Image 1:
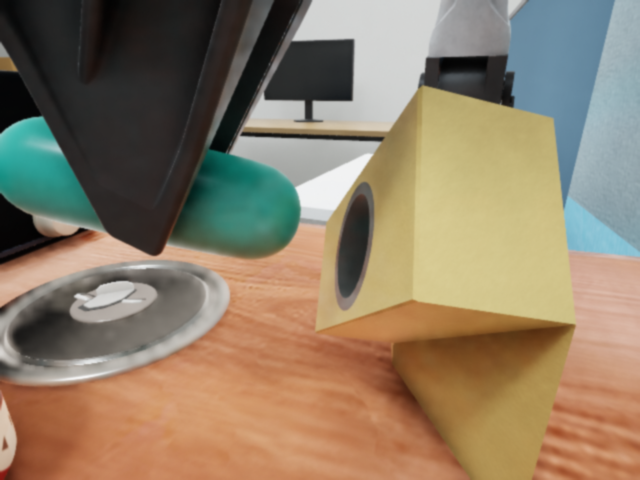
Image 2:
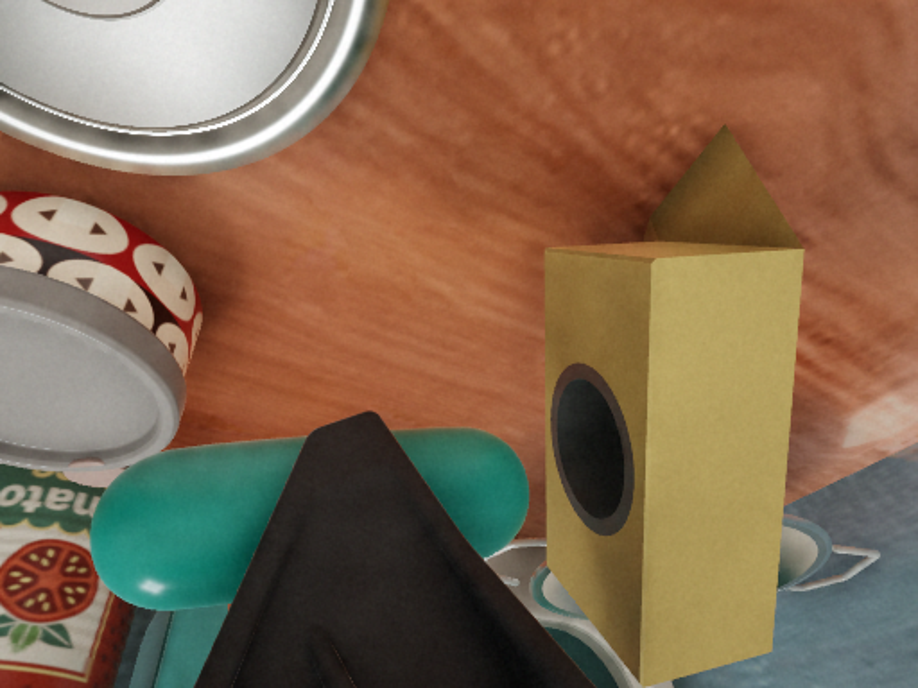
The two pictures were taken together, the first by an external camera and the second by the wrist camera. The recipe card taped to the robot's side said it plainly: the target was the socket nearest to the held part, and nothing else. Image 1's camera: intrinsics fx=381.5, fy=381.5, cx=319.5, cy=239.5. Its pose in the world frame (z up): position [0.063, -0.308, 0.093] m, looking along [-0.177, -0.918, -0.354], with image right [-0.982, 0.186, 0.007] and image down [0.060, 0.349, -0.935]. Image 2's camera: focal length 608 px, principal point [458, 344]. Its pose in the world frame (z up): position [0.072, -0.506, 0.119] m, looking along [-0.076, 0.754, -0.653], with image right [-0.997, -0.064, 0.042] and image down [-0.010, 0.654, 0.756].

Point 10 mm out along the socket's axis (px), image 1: [315, 239]

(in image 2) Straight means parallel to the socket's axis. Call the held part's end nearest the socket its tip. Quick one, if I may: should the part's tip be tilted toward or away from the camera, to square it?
Toward
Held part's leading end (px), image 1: [299, 221]

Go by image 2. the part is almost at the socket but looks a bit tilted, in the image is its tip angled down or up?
its tip is angled down.

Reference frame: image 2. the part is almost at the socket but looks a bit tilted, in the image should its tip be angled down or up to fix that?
its tip should be angled up.
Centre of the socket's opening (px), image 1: [351, 245]
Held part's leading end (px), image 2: [521, 485]
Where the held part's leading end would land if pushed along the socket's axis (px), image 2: [592, 473]

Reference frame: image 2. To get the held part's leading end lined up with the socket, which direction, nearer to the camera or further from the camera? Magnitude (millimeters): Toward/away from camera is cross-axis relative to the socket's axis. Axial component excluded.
0 mm

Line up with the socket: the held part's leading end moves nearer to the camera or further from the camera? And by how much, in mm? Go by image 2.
0 mm
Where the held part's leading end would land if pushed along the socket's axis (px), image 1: [357, 231]
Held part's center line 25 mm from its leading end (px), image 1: [201, 200]
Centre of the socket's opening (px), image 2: [586, 447]

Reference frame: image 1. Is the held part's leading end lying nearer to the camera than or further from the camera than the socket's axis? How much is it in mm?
3 mm nearer

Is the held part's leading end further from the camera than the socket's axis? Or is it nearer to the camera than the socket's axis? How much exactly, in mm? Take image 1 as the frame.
3 mm nearer
